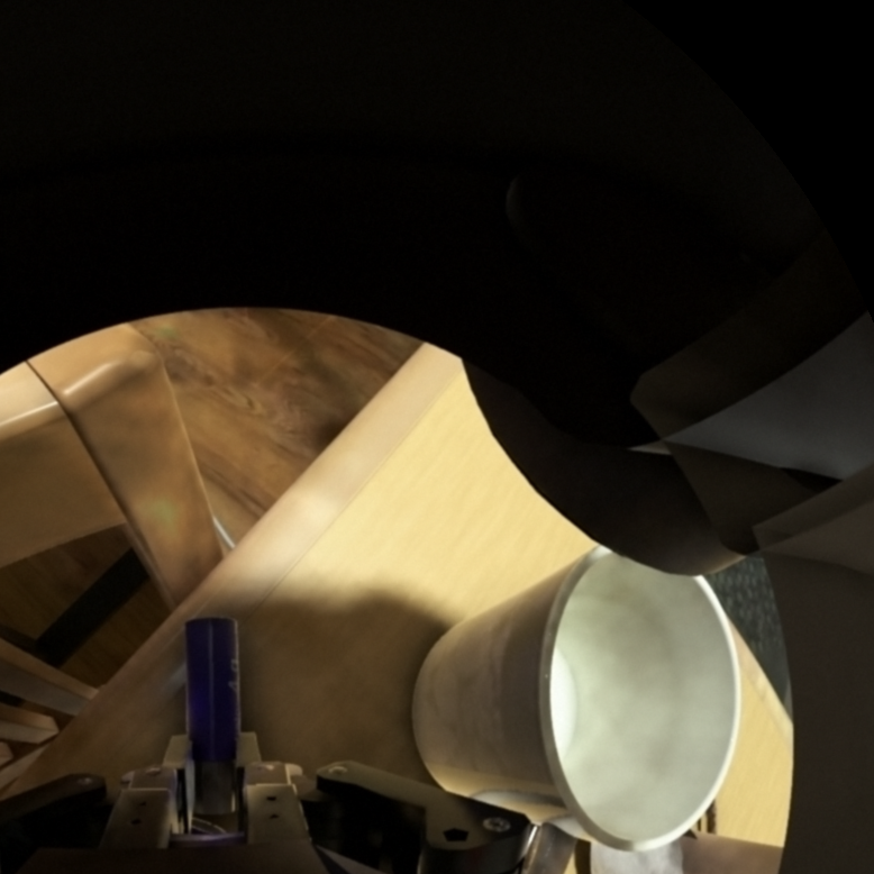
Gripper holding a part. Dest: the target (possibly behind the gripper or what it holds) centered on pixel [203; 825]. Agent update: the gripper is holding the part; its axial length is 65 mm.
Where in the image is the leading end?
x=214, y=811

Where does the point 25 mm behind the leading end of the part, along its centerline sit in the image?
x=214, y=738

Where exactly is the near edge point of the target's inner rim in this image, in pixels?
x=201, y=829

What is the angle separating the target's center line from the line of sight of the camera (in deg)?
79

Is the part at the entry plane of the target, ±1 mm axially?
No

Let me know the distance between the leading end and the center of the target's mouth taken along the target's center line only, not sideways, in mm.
7.3

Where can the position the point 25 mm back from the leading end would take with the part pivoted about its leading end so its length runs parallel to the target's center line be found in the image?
x=240, y=742

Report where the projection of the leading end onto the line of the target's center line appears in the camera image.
x=210, y=807

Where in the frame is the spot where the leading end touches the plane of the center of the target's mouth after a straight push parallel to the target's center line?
x=207, y=830

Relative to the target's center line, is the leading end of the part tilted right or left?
Right

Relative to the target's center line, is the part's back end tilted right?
No

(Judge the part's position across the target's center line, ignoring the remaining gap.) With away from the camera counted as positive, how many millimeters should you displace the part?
5.6 mm

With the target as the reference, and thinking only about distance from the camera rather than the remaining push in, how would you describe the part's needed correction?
Further from the camera

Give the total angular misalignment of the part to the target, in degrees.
21
